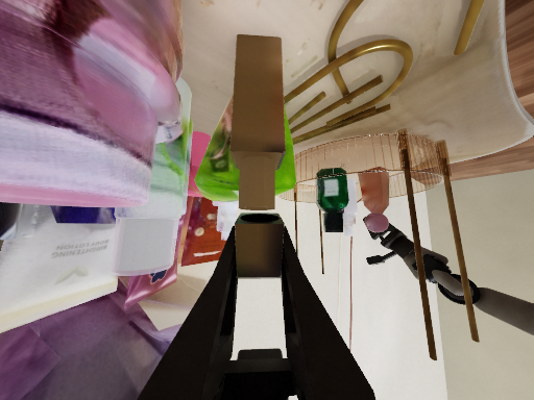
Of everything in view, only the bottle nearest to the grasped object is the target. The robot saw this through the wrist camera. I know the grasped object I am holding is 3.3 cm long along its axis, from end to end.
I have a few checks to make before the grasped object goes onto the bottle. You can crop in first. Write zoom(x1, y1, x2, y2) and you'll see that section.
zoom(210, 170, 320, 280)
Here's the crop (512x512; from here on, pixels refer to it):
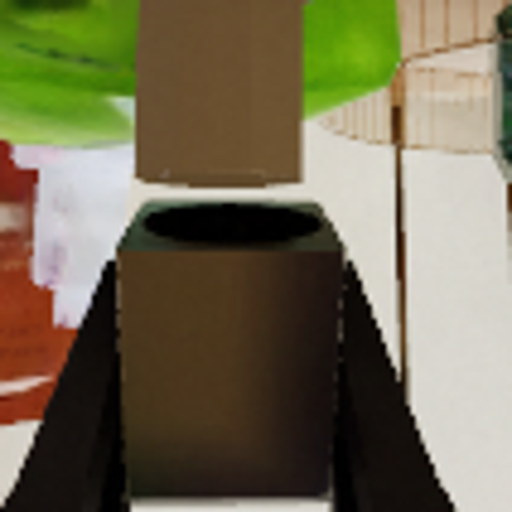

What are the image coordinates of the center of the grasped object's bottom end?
(231, 221)

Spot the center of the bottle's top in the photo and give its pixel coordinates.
(220, 180)

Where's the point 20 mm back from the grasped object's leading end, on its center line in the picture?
(230, 360)

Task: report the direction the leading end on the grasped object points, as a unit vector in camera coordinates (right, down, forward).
[0.02, -0.99, -0.11]

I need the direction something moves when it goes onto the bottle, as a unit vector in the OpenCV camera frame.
[0.00, -0.99, 0.16]

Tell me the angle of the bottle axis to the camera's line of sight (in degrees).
84.1

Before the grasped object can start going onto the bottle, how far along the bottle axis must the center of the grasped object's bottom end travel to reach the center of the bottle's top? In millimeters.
5 mm

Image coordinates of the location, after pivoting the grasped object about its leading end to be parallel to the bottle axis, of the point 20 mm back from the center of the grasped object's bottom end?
(230, 372)

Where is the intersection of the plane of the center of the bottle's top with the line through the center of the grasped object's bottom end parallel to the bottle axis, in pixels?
(232, 183)

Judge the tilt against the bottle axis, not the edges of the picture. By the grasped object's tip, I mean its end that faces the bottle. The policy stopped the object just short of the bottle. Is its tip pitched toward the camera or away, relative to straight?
Its tip is pitched toward the camera.

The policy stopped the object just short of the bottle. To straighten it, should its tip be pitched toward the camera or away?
Its tip should be pitched away from the camera.

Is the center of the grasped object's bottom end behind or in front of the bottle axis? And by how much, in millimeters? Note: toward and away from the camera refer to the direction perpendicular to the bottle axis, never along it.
Can't tell exactly from this view: somewhere between 3 mm in front and 23 mm behind. I'd look again from closer, or from another side.

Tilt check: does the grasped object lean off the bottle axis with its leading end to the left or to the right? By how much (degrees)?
0.0°

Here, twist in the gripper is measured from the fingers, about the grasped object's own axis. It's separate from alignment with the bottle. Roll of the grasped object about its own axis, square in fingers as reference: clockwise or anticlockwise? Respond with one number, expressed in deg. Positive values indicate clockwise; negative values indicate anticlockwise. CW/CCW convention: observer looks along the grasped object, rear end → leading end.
0.4
